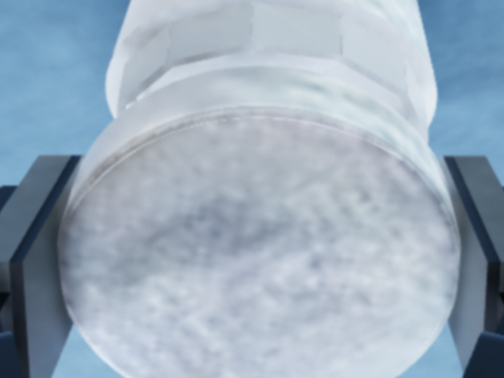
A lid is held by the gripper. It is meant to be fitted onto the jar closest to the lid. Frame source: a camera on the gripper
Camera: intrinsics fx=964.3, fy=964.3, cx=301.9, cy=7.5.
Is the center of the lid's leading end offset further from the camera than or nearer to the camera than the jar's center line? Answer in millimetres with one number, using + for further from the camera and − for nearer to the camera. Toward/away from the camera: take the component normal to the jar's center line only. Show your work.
Leading end at (261, 225), jar at (269, 146)
Gap along the axis ≈ 14.3 mm
Pushed straight on, it lands at (265, 145)
Its miss has a component of 0.2 px nearer to the camera
Scale that way ≈ 3.62 px/mm
Offset = 0.2 / 3.62 = 0.1 mm
=> -0.1

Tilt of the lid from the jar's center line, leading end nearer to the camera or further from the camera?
further

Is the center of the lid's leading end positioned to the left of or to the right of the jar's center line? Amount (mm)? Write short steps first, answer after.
Leading end at (261, 225), jar at (269, 146)
Gap along the axis ≈ 14.3 mm
Pushed straight on, it lands at (265, 145)
Its miss has a component of 4.2 px to the left
Scale that way ≈ 6.28 px/mm
Offset = 4.2 / 6.28 = 0.7 mm
=> left, 0.7 mm

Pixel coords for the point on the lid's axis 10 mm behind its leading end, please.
(260, 271)

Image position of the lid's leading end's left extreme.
(71, 218)

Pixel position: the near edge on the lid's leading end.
(268, 61)

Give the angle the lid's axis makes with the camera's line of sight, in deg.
40°

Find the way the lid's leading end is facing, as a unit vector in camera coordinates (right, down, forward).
[-0.01, -0.45, 0.89]

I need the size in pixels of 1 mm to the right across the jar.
6.3
